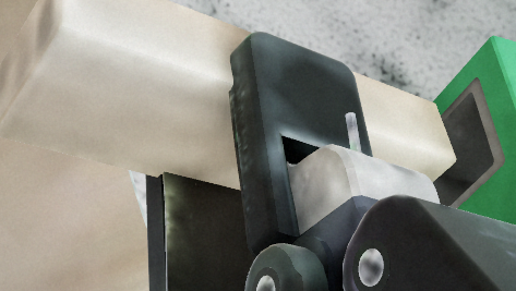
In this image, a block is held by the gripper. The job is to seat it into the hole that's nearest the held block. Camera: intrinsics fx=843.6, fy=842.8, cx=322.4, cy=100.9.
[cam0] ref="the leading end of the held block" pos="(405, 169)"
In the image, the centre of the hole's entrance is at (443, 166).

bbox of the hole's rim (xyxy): [399, 90, 495, 238]
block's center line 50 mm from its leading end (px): (179, 97)
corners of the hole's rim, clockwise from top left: (471, 90), (495, 162), (415, 238), (399, 169)
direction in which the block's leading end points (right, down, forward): [0.79, 0.28, 0.54]
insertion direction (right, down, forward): [0.88, 0.20, 0.43]
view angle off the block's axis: 50 degrees
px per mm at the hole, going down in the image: 5.0
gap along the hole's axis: 0.8 cm
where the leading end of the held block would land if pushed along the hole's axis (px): (439, 175)
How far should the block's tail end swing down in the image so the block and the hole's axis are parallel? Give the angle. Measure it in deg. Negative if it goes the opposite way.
5
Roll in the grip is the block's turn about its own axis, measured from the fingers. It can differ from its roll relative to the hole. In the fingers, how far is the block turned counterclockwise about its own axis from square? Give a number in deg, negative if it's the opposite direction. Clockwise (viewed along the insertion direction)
5
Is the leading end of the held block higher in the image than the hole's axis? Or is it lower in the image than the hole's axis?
lower
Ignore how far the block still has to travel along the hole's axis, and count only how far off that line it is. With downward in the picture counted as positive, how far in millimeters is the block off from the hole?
+2 mm
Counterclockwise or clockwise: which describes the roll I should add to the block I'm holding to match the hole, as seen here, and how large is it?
Clockwise, 4°.
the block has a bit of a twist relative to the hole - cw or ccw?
ccw
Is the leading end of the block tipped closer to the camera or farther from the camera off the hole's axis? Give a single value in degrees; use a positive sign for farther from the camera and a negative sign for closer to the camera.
8
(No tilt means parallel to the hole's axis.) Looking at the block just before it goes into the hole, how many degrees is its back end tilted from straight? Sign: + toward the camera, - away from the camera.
+8°
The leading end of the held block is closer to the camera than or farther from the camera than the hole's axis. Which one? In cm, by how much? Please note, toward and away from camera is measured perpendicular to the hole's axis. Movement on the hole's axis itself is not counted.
farther, 0.1 cm
